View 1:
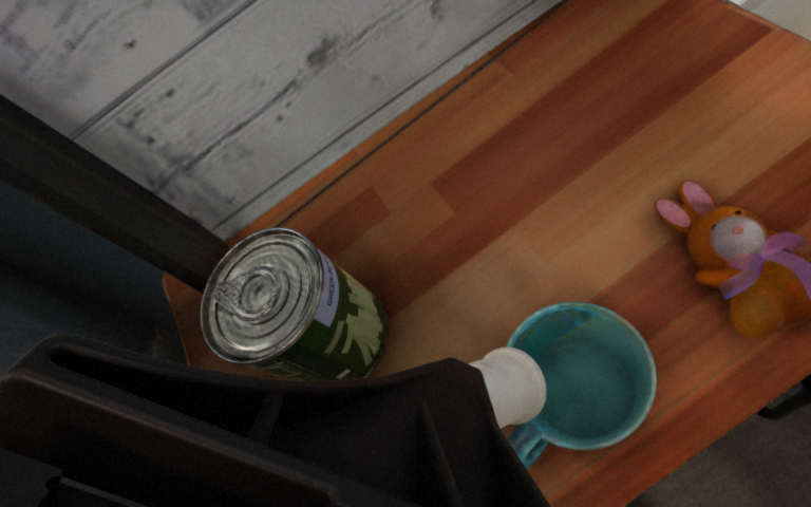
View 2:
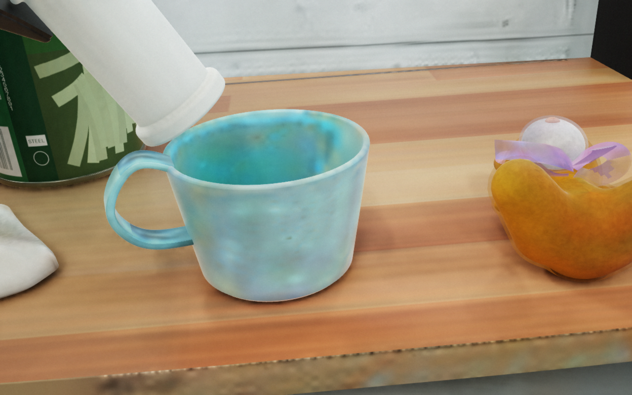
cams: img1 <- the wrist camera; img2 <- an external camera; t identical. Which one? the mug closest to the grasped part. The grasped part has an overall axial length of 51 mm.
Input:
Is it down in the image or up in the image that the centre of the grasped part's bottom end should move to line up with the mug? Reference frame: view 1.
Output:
Up
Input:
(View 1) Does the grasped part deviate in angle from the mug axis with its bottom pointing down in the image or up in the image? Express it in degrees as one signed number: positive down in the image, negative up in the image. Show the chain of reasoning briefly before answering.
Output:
Bottom at (512, 384)
10 mm back along its center line: (499, 389)
If it were straight, that would be at (507, 379)
The difference has a component of 9.0 px down in the image
At about 2.66 px/mm, that's 9.0 / 2.66 = 3.4 mm
Its top leans asin(3.4 / 10) = 20° that way, so its bottom points up in the image
Answer: -20
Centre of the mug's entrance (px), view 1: (574, 371)
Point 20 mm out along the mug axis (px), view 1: (569, 359)
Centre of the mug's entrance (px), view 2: (266, 142)
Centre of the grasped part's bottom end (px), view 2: (185, 112)
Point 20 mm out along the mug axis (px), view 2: (259, 73)
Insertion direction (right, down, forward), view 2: [0.05, 0.89, 0.45]
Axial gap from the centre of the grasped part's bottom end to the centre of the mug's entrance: 7.9 mm
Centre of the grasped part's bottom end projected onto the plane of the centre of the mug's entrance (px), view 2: (189, 138)
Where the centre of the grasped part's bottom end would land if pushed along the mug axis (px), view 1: (516, 387)
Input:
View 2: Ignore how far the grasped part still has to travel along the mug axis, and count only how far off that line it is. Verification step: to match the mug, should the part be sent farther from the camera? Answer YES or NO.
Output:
NO
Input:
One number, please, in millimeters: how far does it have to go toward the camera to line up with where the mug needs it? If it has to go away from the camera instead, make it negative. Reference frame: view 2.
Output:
+10.1 mm
